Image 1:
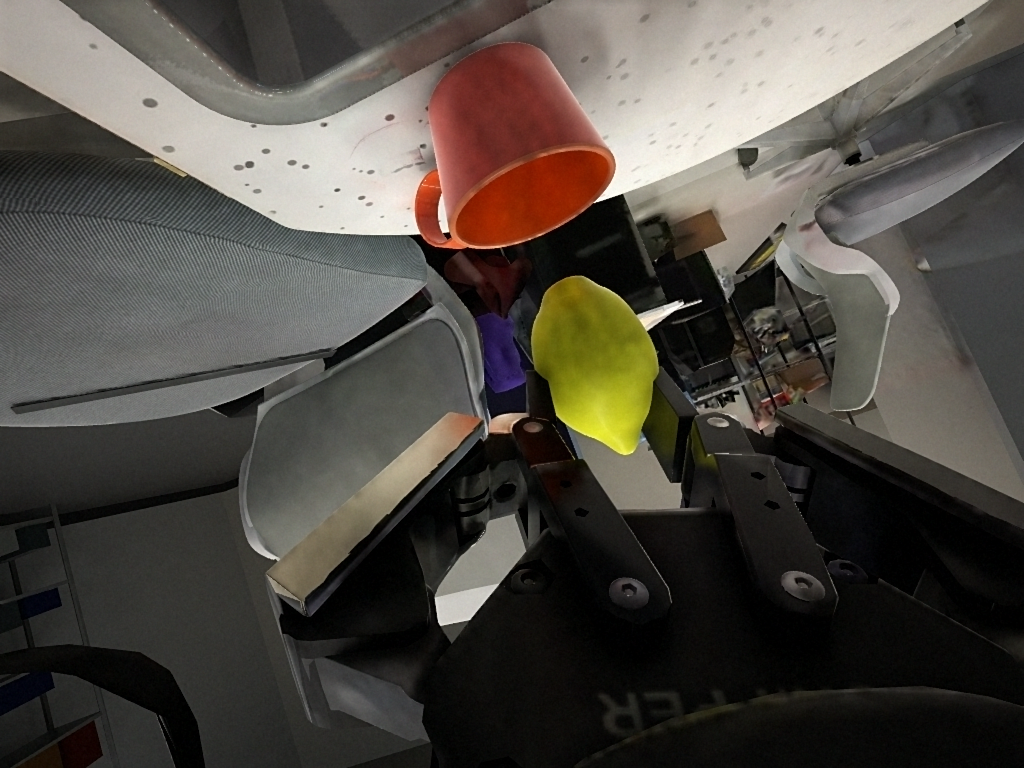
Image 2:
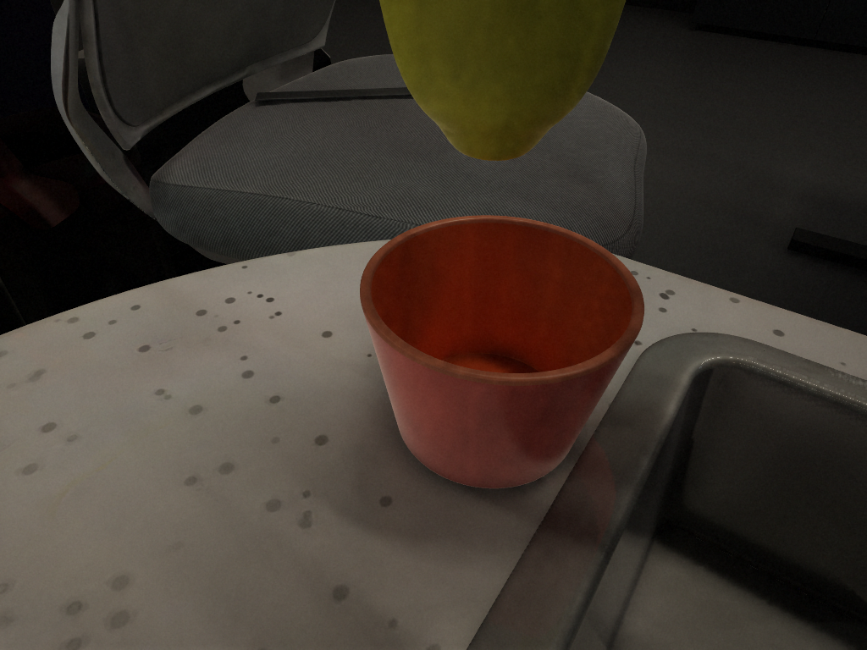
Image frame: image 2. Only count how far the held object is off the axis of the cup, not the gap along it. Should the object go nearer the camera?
Yes
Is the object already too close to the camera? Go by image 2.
No
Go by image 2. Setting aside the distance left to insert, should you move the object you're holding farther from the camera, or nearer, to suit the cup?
Nearer
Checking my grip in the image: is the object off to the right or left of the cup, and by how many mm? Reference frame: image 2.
Left, 4 mm
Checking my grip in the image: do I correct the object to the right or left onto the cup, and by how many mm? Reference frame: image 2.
Right, 4 mm
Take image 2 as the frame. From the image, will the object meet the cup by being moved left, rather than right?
No
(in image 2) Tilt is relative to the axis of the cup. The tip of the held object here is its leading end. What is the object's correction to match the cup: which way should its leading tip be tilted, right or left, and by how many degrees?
Left, 3 degrees
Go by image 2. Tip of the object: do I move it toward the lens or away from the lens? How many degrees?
Away from the lens, 3°
